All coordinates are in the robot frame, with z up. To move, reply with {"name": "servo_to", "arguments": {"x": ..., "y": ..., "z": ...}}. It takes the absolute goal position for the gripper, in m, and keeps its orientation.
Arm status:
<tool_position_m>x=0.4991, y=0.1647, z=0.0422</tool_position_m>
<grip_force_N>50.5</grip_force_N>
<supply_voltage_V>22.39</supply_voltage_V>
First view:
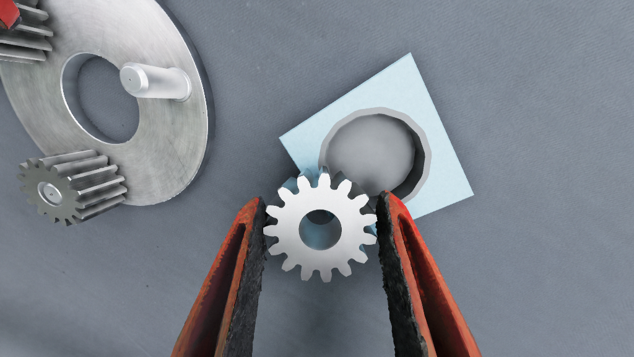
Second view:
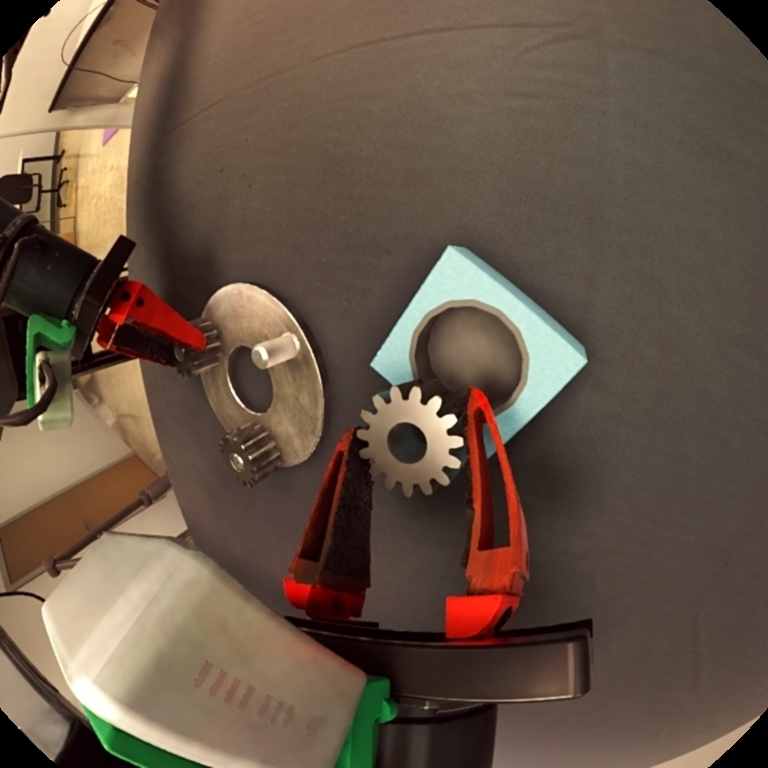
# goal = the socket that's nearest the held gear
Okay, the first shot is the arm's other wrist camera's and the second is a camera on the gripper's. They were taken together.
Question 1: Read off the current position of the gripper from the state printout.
x=0.4991, y=0.1647, z=0.0422
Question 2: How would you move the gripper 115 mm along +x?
{"name": "servo_to", "arguments": {"x": 0.6141, "y": 0.1647, "z": 0.0422}}
